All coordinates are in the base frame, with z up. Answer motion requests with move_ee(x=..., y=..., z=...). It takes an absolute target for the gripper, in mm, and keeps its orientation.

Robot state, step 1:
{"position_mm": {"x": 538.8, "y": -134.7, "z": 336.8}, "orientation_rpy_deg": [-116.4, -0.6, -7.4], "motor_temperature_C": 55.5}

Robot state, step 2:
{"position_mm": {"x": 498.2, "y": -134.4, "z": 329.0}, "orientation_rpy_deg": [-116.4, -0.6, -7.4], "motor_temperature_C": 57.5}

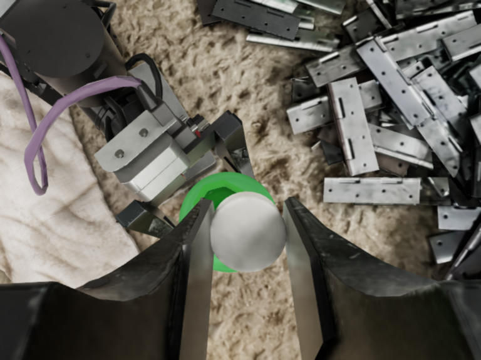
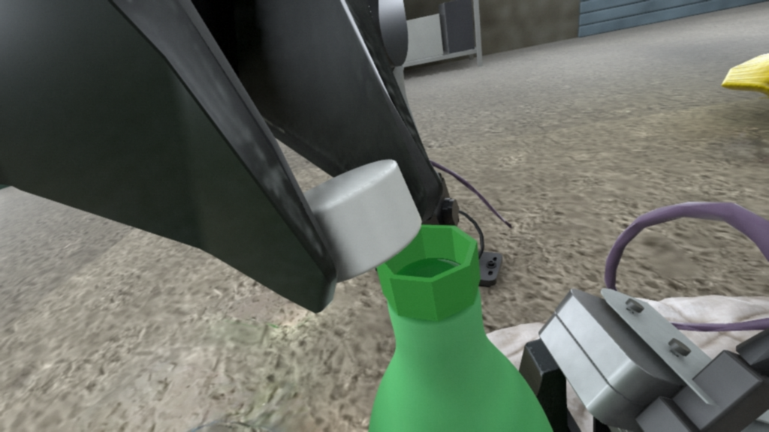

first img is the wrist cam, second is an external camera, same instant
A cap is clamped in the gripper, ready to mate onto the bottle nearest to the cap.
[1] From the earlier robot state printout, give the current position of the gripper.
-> {"x": 498.2, "y": -134.4, "z": 329.0}
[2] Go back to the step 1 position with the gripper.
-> move_ee(x=538.8, y=-134.7, z=336.8)
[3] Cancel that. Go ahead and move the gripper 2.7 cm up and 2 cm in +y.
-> move_ee(x=498.2, y=-114.4, z=356.0)
